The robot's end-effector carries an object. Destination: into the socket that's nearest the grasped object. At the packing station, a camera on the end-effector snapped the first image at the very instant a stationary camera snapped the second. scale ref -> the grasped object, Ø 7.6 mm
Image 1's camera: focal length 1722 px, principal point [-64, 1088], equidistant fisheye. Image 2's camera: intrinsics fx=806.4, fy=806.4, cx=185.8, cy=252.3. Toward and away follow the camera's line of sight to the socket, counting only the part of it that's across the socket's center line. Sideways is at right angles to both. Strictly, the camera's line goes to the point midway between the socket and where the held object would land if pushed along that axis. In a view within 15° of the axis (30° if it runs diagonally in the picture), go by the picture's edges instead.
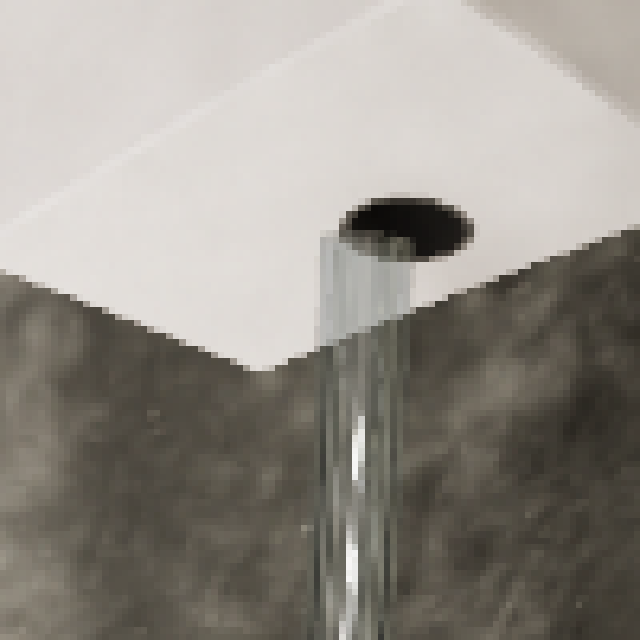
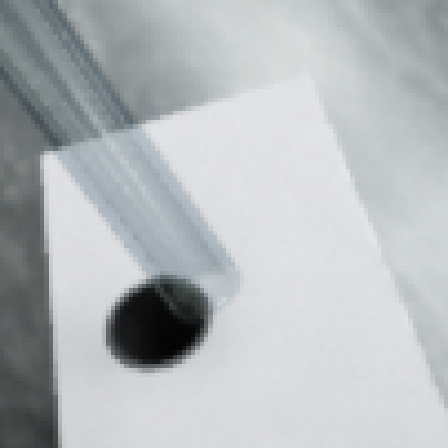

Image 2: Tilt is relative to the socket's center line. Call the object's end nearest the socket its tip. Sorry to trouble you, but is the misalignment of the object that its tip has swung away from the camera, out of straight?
No

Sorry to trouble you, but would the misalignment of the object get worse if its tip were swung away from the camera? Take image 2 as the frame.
No

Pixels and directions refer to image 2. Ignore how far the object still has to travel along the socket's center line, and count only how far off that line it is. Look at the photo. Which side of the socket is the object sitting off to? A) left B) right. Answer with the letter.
B

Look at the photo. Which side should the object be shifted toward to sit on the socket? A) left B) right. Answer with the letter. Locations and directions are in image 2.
A

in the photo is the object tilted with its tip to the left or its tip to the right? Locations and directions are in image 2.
right

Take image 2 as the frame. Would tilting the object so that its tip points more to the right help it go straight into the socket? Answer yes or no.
no

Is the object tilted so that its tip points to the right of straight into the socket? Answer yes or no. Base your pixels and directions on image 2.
yes

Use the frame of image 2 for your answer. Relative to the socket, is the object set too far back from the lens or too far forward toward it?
Too far forward toward the lens, 2 mm.

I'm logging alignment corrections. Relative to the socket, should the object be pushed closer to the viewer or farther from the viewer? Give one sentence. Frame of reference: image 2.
It should be pushed farther from the viewer.

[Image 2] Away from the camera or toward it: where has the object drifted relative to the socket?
Toward it
